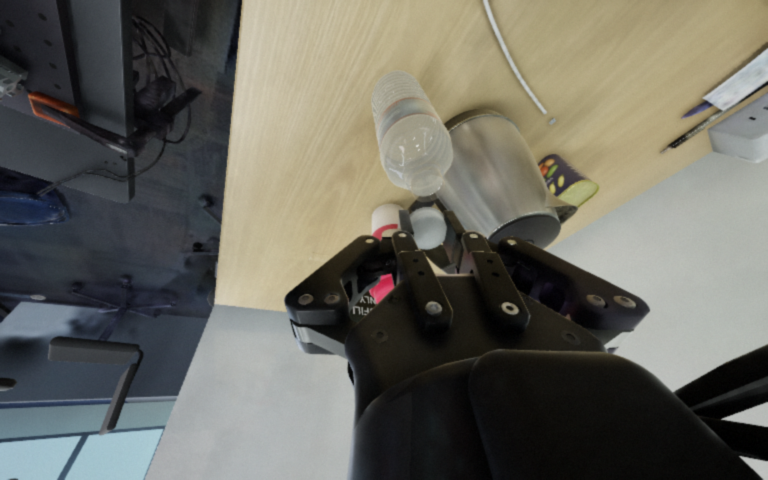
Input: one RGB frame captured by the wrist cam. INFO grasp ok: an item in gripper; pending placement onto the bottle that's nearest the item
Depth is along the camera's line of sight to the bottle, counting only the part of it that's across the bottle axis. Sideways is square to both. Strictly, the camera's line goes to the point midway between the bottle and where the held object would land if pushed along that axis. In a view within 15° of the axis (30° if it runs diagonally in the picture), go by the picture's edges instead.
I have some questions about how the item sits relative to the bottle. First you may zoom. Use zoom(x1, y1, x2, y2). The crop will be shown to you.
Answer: zoom(350, 140, 470, 260)
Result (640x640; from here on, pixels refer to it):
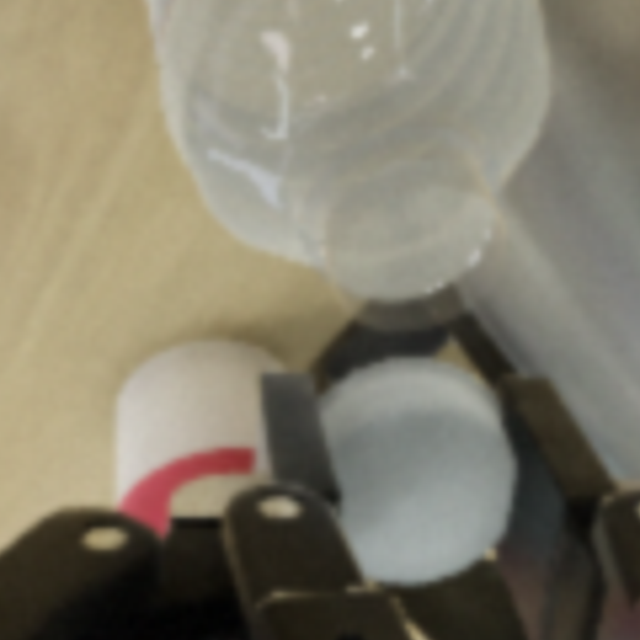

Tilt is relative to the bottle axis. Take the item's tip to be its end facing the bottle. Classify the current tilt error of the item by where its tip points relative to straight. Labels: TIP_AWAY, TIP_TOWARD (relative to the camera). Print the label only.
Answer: TIP_AWAY

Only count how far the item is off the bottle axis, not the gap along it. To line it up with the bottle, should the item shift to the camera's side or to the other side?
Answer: the camera's side

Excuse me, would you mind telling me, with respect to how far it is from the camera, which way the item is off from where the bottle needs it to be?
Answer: Too far from the camera

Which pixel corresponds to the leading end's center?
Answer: (401, 455)

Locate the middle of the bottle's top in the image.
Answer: (407, 233)

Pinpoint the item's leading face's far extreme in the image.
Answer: (431, 539)

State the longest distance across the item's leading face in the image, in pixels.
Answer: 217 px

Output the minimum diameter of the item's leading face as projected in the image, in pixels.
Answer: 184 px

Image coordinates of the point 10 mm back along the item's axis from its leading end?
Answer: (412, 492)

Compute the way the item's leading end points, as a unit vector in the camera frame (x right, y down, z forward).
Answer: [0.01, -0.54, 0.84]

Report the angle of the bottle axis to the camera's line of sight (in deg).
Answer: 39 degrees

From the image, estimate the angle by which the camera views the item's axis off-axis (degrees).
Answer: 30 degrees

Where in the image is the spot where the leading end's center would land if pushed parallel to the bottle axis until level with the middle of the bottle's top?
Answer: (356, 304)

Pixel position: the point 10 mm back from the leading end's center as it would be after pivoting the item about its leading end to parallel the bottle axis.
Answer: (418, 510)

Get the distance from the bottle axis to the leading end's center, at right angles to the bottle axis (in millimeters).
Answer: 14.1 mm
